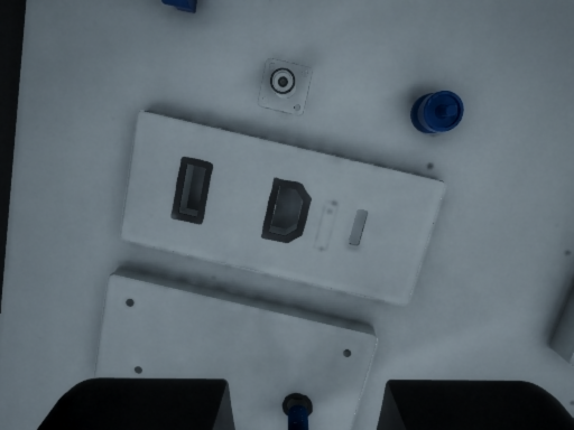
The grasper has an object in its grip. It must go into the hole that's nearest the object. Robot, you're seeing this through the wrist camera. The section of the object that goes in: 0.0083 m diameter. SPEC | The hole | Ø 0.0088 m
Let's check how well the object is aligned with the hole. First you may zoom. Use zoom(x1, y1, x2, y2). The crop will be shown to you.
zoom(230, 310, 350, 430)
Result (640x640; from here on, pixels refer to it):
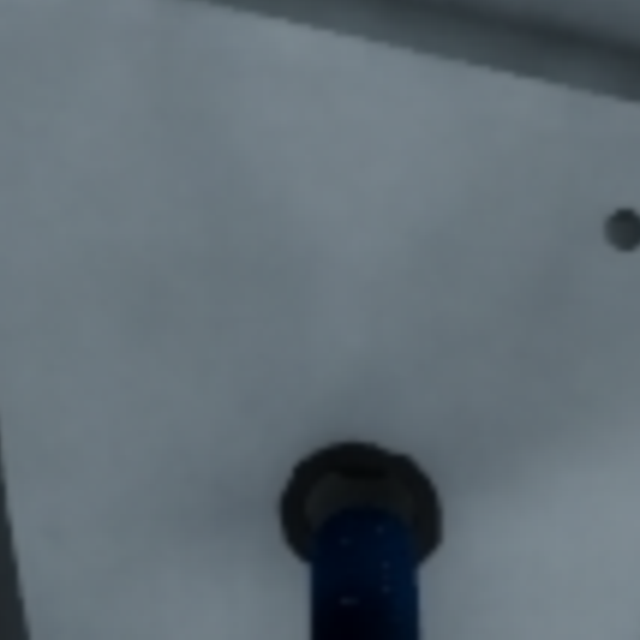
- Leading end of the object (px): (362, 547)
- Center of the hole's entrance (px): (360, 514)
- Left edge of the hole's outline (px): (304, 512)
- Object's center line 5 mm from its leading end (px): (363, 592)
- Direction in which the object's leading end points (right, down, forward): [0.02, -0.18, 0.98]
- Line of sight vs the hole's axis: 37.7°
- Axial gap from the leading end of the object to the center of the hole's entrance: 1.2 mm
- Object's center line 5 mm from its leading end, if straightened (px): (361, 593)
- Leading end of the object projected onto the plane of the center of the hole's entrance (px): (362, 536)
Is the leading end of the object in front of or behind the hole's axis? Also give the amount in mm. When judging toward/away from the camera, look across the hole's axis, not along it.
Behind, 2.0 mm
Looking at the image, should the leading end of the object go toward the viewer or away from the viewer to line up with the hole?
Toward
